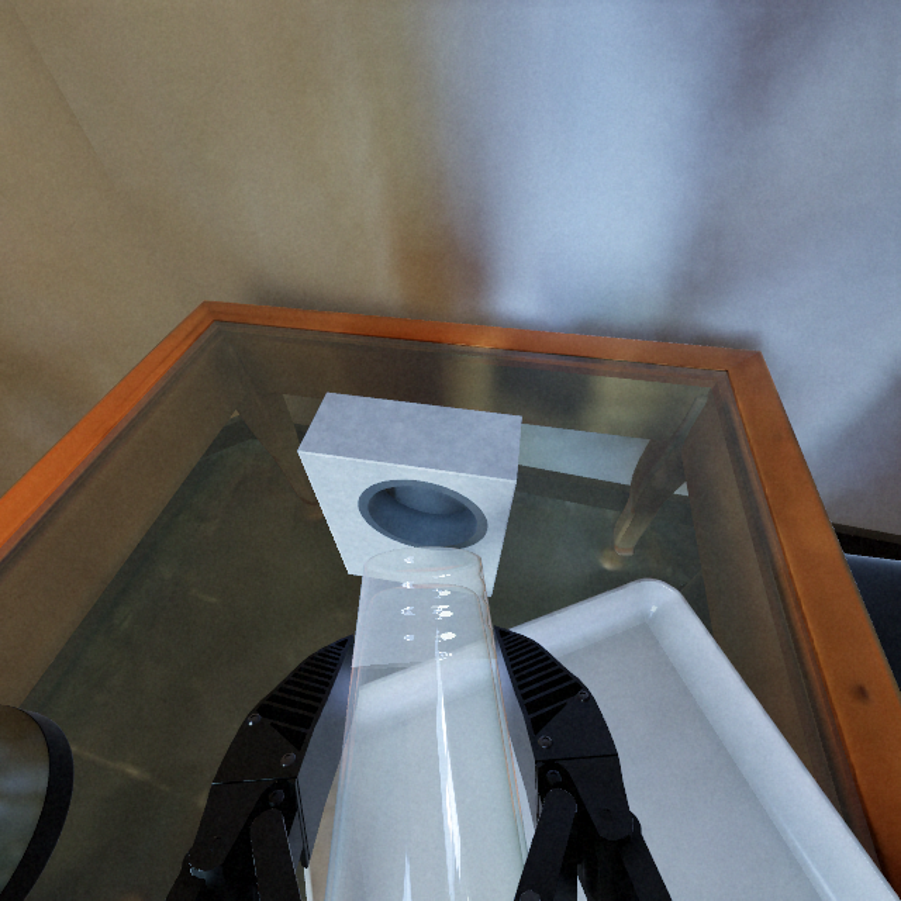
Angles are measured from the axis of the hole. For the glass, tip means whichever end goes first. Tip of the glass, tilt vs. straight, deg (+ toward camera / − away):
10°

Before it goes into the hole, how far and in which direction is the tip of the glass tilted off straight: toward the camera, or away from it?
10° toward the camera

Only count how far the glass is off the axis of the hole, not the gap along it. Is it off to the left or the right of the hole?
right

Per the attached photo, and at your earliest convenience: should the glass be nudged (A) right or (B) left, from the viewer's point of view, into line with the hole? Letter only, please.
B

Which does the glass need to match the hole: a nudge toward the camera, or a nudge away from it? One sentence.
It needs a nudge away from the camera.

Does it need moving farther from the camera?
Yes.

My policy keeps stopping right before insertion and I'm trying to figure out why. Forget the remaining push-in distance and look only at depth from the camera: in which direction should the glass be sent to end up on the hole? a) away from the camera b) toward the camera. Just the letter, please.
a

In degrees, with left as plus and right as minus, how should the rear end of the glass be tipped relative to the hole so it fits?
+14°
